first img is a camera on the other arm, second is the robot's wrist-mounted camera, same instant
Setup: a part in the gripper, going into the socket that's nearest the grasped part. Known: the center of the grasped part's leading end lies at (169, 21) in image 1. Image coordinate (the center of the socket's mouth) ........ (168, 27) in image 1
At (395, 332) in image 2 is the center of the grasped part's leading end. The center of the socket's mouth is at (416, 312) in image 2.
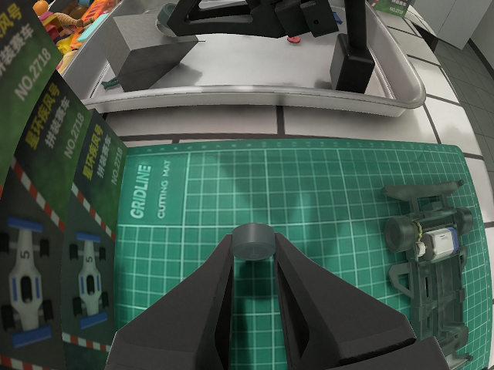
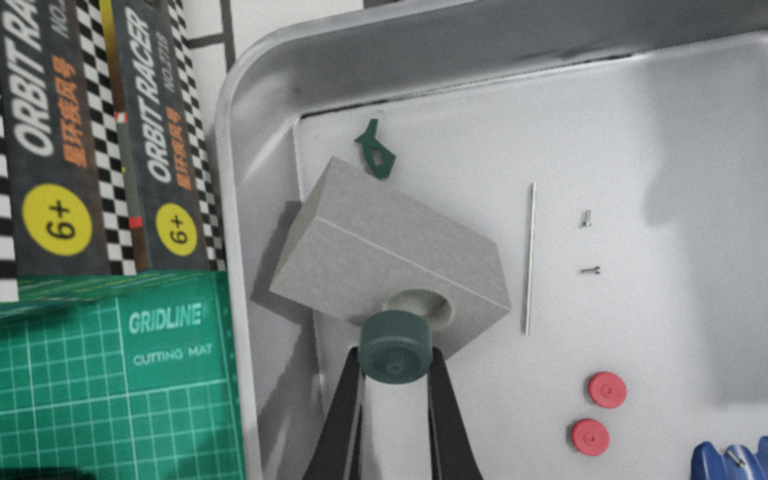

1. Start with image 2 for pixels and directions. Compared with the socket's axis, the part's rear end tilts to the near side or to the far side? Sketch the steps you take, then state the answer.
If it were straight, the part would be seen about 54° from end-on
It's seen about 49° from end-on
Its rear end leans 54 - 49 = 5° to the near side, so its leading end points to the far side
Final answer: near side
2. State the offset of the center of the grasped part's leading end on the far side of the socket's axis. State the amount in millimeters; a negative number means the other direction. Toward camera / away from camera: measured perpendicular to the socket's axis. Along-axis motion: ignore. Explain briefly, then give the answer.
Image 2: leading end at (395, 332), socket at (416, 312)
Image 1: leading end at (169, 21), socket at (168, 27)
Let g be the gap along the axis, d the offset away from image 2's camera, and s the offset to the right in image 2
s ≈ -6.6 mm
In image 2 it looks 6.1 mm out along the axis: 0.78 g + 0.63 d + 0.02 s = 6.1
In image 1 it looks -2.2 mm across the axis (right is positive): 1.0 d + 0.07 s = -2.2
Solving: g = 9.4 mm, d = -1.7 mm
Final answer: -1.7
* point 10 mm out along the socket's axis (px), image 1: (175, 18)
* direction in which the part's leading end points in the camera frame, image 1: [-0.64, 0.26, 0.72]
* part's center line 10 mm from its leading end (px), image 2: (394, 360)
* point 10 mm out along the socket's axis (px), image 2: (417, 338)
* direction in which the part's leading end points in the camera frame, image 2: [0.04, -0.59, 0.80]
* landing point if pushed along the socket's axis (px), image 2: (396, 308)
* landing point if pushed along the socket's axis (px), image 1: (163, 29)
